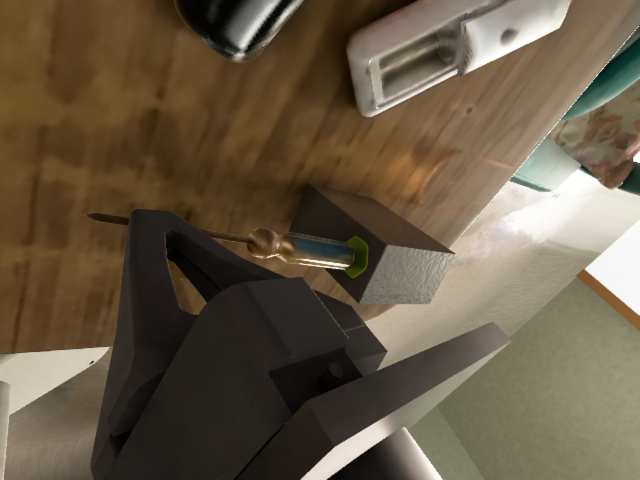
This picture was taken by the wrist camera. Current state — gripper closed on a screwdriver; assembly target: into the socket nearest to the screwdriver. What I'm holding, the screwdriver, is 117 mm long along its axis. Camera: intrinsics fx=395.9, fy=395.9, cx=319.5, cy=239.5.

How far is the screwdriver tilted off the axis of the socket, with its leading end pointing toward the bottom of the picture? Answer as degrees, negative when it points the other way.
2.0
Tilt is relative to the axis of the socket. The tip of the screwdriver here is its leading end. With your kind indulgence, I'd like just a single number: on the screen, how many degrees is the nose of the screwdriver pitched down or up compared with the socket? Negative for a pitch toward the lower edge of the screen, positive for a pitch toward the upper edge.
-2.0°
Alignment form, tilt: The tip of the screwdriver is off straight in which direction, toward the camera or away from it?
The tip is off straight by 1.9° away from the camera.
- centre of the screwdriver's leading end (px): (348, 256)
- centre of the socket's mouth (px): (354, 256)
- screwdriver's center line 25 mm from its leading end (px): (310, 250)
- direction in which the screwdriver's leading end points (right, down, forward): [0.75, 0.14, 0.64]
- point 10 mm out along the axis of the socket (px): (339, 255)
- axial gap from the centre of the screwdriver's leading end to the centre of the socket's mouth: 2.2 mm
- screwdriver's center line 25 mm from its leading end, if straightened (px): (309, 252)
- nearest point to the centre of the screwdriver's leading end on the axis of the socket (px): (351, 256)
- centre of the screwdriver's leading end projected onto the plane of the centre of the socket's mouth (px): (351, 257)
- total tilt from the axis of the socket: 2.8°
